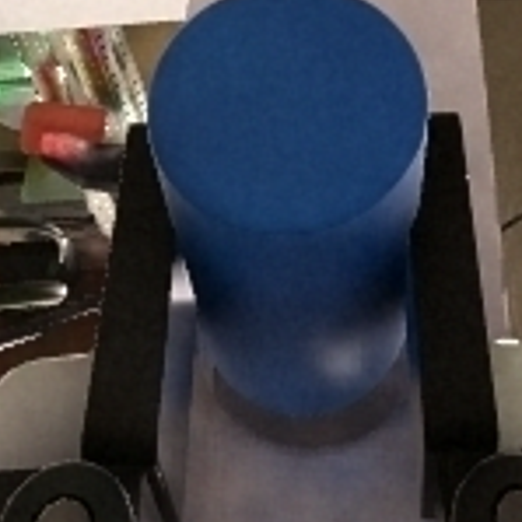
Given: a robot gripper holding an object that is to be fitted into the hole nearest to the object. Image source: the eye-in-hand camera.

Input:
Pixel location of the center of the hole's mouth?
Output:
(311, 326)
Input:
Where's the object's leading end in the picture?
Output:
(304, 305)
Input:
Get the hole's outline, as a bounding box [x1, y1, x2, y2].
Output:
[198, 219, 424, 451]
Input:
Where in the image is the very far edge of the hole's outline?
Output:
(294, 221)
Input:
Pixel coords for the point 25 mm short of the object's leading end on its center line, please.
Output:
(298, 228)
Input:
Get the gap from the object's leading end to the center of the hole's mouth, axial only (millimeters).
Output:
7 mm
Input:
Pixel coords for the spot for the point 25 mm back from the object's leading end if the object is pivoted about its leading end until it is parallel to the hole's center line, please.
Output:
(291, 219)
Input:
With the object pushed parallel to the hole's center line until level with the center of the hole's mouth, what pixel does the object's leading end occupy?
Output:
(308, 325)
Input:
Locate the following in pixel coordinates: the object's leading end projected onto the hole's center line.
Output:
(308, 306)
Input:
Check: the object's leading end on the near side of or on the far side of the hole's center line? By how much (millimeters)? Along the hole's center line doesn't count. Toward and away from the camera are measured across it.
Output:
0 mm
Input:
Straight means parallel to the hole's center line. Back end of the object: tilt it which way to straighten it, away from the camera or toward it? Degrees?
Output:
Away from the camera, 3°
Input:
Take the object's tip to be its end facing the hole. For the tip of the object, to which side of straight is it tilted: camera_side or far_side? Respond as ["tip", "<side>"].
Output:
["tip", "far_side"]
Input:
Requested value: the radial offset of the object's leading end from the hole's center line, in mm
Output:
1 mm
